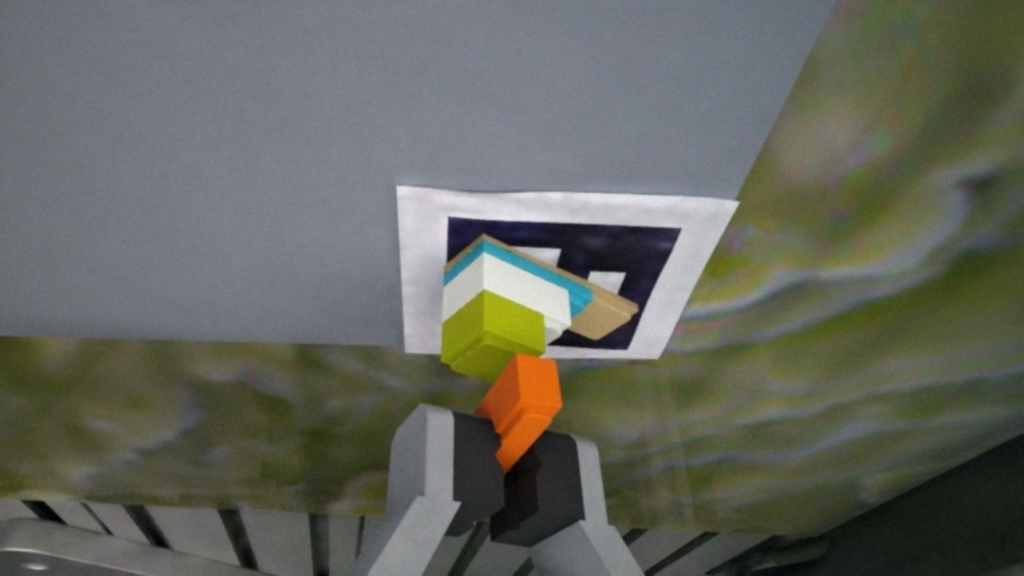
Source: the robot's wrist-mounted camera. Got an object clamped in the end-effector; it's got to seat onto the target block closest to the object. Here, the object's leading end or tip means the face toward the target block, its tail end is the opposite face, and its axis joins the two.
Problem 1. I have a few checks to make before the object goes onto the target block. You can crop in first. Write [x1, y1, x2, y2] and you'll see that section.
[410, 290, 600, 480]
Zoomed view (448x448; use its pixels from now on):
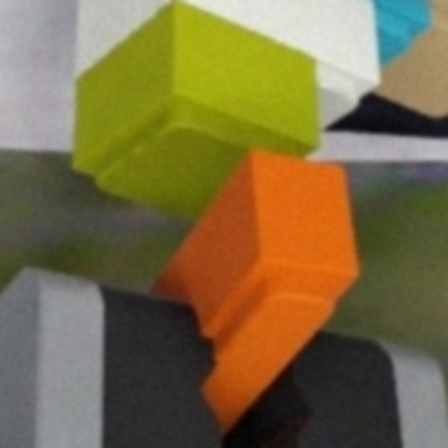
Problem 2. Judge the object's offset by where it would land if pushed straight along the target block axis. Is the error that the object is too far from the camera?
No
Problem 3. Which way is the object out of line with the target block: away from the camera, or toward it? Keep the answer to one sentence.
It is out of line toward the camera.
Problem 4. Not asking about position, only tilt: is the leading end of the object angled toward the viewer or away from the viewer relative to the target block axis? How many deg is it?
away, 5.0°
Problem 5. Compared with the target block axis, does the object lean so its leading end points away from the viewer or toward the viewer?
away
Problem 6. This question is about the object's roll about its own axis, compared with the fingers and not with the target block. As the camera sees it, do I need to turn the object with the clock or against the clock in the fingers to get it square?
with
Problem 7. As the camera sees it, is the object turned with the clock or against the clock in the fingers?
against
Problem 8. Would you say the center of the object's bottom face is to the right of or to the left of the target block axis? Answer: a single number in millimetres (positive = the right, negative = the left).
1.7
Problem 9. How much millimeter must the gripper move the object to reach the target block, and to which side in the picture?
1.7 mm to the left
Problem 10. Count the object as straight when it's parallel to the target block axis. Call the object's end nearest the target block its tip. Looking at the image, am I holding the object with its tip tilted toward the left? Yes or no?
Yes
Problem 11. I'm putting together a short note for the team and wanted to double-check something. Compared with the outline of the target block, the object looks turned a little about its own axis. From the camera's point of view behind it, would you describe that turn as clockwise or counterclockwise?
Counterclockwise
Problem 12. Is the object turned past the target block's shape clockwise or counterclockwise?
counterclockwise
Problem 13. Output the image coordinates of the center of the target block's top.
(195, 177)
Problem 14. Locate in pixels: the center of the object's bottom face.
(216, 264)
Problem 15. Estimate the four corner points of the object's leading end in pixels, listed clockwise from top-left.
(250, 147), (344, 165), (188, 361), (105, 349)
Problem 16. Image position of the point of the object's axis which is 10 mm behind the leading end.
(224, 375)
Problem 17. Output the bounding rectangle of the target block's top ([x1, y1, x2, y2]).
[84, 119, 307, 229]
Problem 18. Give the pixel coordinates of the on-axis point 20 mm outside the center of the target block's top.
(196, 397)
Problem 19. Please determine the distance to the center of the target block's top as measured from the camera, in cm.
13.9 cm
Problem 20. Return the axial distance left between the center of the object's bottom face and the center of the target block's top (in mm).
10.0 mm
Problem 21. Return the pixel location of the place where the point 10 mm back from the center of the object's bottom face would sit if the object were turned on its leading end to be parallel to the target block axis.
(218, 380)
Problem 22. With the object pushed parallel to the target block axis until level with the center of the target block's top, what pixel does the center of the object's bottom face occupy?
(215, 158)
